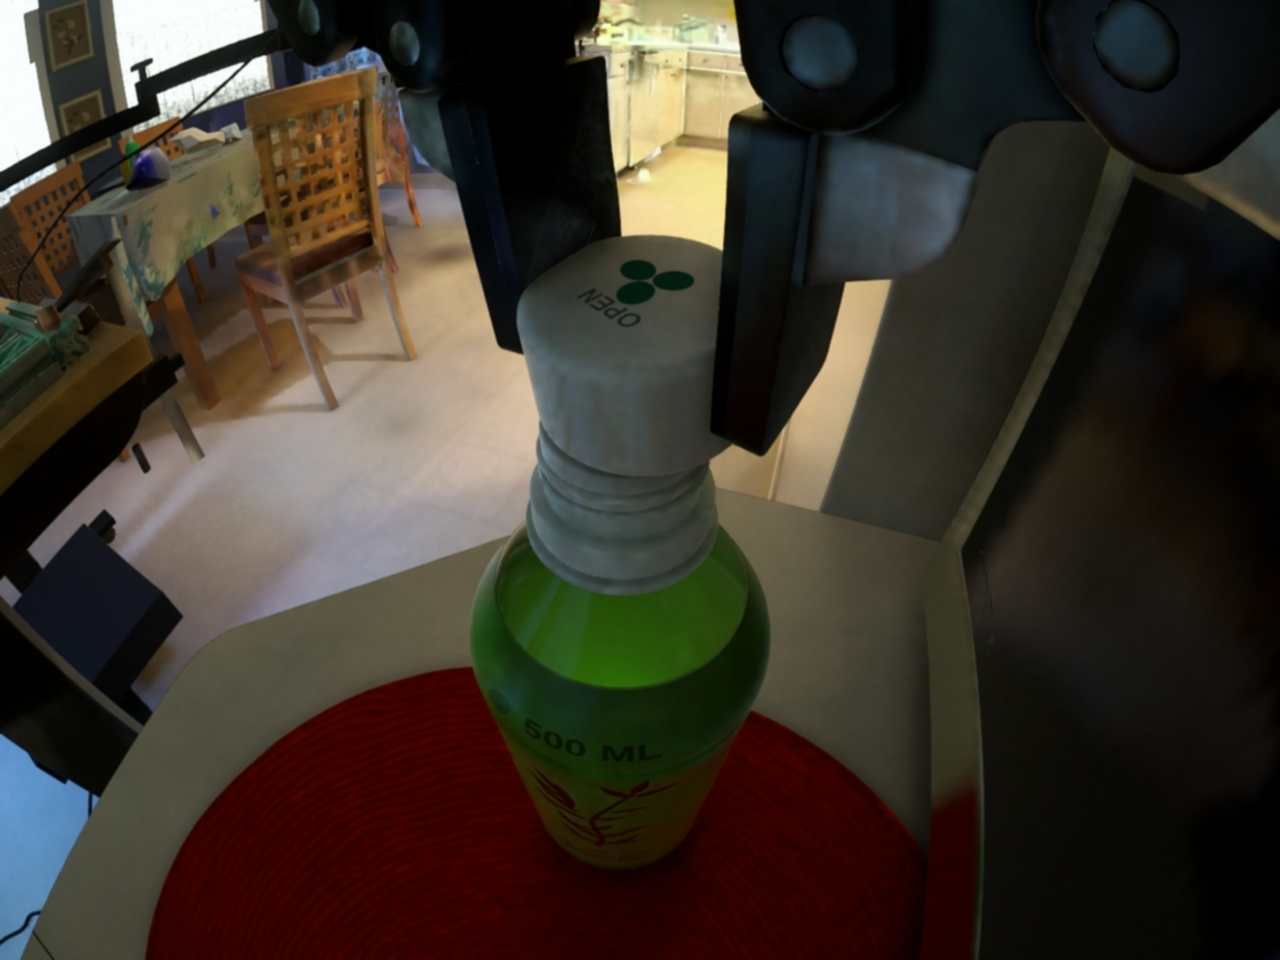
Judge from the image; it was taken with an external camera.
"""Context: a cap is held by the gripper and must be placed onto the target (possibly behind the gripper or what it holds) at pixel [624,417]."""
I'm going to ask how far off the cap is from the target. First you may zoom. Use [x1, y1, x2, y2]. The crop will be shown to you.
[430, 240, 840, 650]
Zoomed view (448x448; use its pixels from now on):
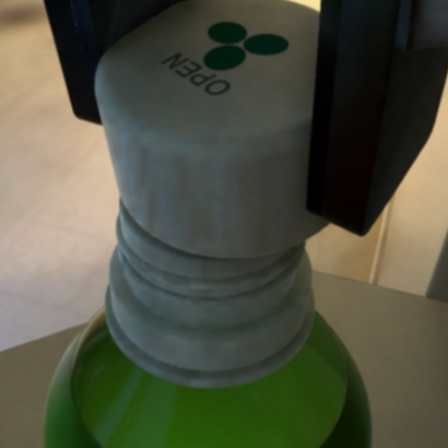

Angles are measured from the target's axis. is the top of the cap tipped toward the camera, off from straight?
yes

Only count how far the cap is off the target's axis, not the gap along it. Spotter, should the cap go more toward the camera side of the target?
No

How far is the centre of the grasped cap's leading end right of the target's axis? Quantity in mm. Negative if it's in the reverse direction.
3.0

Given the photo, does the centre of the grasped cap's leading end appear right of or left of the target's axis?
right

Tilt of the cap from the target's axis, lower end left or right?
right
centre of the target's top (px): (212, 193)
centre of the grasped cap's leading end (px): (236, 168)
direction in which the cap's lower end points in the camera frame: [0.05, 0.60, 0.80]
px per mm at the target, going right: 7.5
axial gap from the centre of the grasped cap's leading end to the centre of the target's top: 5.4 mm
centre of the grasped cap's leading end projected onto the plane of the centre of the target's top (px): (235, 202)
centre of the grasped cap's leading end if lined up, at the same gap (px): (213, 160)
